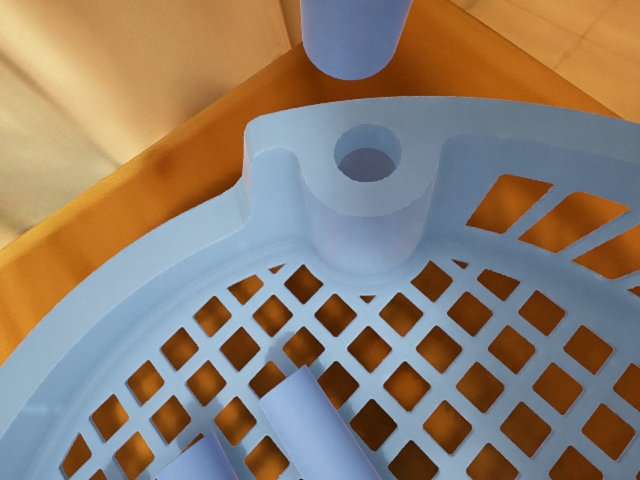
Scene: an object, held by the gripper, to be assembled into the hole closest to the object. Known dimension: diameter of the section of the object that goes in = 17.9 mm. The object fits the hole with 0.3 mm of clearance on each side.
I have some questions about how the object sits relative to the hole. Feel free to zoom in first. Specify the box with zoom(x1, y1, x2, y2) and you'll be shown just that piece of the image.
zoom(180, 0, 470, 290)
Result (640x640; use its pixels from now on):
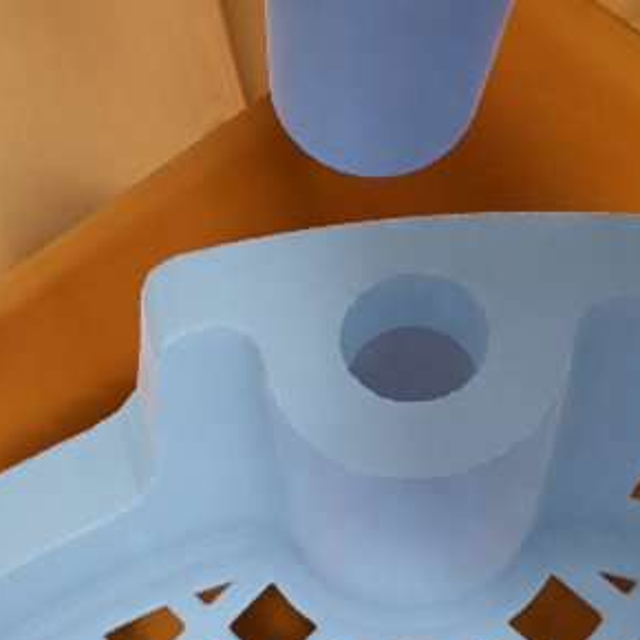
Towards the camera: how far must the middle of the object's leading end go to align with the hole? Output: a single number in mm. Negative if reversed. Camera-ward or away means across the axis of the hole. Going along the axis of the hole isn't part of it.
4.8
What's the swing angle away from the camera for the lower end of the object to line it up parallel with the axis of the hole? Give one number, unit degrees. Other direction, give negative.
-10
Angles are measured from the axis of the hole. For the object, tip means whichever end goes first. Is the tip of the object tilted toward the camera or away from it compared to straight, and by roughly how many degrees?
Away from the camera, 10°
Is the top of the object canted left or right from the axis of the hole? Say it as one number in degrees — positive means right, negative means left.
8
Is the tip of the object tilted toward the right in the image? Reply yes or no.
no
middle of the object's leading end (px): (373, 88)
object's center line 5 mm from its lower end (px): (380, 40)
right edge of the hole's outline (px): (489, 333)
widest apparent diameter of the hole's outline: 149 px
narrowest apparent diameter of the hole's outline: 128 px
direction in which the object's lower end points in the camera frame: [-0.01, 0.12, 0.99]
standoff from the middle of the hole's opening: 30.9 mm
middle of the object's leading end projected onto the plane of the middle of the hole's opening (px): (379, 304)
